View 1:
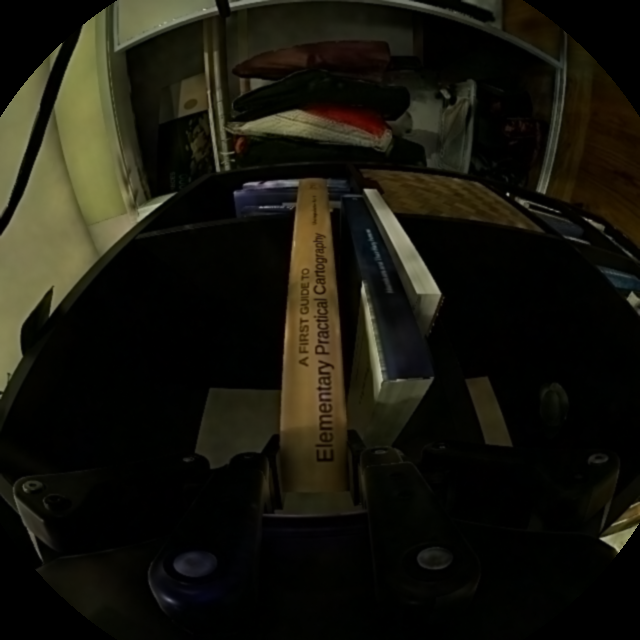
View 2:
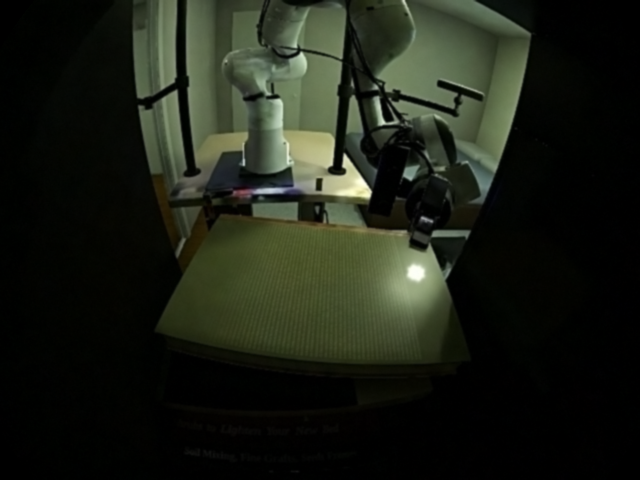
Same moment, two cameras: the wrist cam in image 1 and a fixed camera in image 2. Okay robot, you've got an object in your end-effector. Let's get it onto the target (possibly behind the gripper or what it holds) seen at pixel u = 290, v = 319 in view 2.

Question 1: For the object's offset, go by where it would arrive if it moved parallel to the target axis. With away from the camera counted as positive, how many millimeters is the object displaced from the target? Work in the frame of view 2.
19.1 mm

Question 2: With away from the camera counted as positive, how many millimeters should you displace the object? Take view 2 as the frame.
-19.1 mm

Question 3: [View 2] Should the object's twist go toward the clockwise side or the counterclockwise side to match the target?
counterclockwise

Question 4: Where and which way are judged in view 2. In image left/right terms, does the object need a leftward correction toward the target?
Yes
